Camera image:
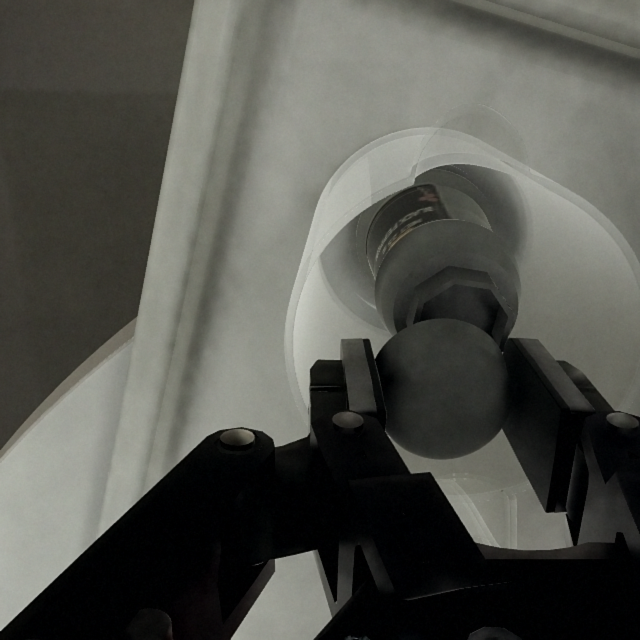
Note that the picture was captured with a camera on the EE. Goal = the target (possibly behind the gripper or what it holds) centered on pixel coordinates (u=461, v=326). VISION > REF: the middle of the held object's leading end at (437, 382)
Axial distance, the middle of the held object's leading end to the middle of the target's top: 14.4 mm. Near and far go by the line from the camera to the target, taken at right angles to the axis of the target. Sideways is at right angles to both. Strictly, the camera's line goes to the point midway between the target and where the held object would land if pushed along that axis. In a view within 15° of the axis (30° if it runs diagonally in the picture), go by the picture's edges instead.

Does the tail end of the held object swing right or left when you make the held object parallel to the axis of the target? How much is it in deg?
Left, 2°

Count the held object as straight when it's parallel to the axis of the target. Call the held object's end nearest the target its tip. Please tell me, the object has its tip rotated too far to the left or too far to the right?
Too far to the left.

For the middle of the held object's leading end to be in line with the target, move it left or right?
Right

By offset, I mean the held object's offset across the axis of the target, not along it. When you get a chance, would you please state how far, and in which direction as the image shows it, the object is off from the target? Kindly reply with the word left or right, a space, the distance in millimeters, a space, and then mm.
left 9 mm

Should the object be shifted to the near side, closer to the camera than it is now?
Yes

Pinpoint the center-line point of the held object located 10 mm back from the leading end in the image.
(445, 404)

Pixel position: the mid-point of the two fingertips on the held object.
(433, 379)

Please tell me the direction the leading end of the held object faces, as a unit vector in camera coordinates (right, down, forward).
[-0.03, -0.39, 0.92]

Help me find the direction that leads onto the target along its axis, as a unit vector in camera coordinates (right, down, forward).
[0.00, -0.42, 0.91]

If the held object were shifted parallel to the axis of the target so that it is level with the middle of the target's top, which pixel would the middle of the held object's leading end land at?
(429, 352)

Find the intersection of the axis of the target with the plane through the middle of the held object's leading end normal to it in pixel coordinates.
(473, 354)
